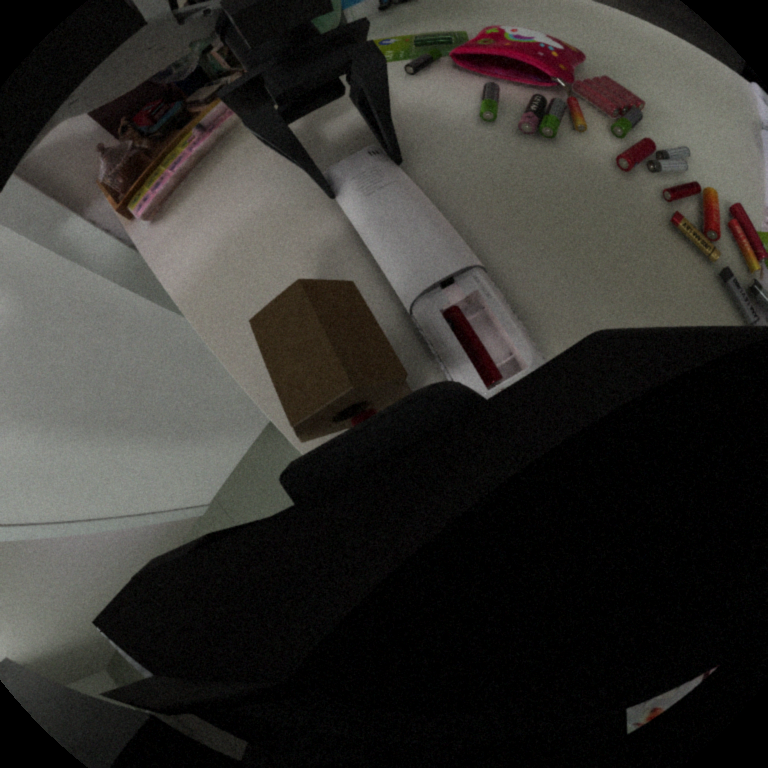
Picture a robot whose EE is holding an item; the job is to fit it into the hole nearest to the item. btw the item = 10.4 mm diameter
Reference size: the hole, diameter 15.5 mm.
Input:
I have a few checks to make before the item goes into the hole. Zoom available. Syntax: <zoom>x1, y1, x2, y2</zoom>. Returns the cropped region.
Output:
<zoom>290, 350, 400, 460</zoom>
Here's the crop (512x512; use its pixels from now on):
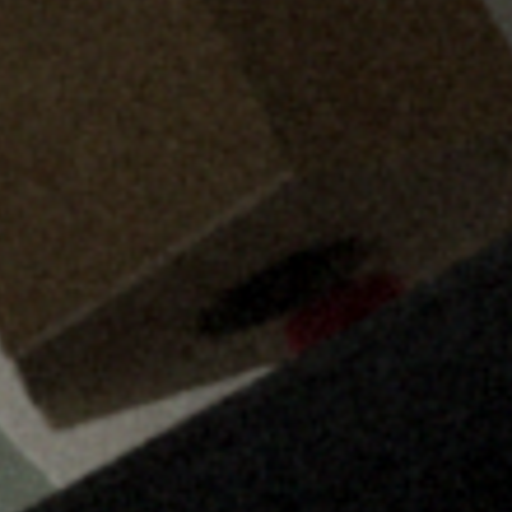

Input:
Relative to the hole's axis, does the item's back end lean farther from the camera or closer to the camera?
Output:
Closer

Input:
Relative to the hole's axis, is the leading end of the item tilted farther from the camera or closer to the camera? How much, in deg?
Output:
4° farther

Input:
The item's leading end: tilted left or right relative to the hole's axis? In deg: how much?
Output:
0°

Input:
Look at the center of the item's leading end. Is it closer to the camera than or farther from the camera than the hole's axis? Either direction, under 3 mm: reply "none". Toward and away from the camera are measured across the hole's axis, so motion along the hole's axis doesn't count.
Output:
none

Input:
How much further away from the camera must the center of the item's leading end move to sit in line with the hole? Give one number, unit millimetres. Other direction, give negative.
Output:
1.8

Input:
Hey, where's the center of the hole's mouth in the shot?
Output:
[284, 288]

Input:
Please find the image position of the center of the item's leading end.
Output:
[338, 301]

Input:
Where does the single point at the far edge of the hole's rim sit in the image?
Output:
[296, 308]

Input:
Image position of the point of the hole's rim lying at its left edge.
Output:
[193, 334]

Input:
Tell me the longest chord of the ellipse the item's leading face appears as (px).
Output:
137

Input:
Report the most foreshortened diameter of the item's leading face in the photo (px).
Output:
41

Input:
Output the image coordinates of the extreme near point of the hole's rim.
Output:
[271, 265]

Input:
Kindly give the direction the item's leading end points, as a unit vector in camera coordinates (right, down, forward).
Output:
[-0.46, -0.82, 0.34]

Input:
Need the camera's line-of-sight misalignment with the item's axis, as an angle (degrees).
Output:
73

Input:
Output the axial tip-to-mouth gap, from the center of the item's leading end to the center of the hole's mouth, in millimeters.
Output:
3.3

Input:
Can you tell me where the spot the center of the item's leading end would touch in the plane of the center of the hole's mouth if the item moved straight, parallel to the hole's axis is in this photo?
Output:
[319, 264]
